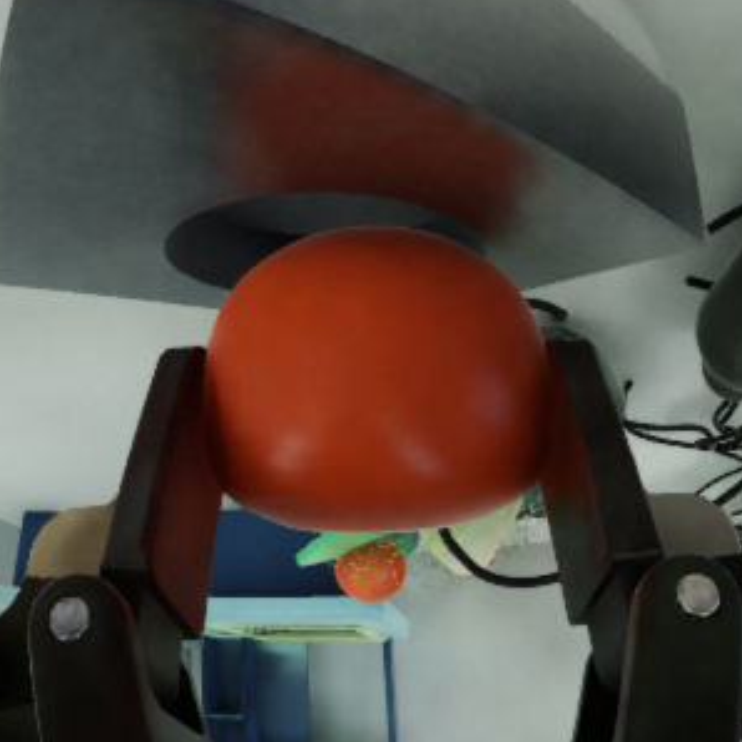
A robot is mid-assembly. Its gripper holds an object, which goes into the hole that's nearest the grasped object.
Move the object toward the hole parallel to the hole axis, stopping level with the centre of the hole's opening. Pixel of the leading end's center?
[374, 253]
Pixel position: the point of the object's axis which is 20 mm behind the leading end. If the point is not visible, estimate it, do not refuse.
[375, 374]
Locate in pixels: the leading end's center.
[374, 257]
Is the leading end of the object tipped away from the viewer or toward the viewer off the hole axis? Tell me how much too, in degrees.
Toward, 1 degree
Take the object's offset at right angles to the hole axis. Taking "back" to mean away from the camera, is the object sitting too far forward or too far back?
too far forward
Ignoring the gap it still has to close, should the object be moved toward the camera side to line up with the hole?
No
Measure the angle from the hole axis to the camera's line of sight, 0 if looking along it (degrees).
71 degrees
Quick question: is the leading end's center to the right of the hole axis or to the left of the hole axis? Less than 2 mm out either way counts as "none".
Right
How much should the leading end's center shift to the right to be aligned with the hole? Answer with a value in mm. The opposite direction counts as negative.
-8
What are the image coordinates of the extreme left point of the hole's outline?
[170, 263]
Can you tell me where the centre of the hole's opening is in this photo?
[325, 259]
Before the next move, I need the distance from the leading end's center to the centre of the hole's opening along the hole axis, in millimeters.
1 mm
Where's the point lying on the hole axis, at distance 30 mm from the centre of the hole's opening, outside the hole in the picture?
[324, 433]
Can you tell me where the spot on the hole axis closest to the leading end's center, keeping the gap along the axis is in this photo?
[325, 263]
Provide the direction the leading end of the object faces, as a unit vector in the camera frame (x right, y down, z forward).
[-0.03, -1.00, 0.07]
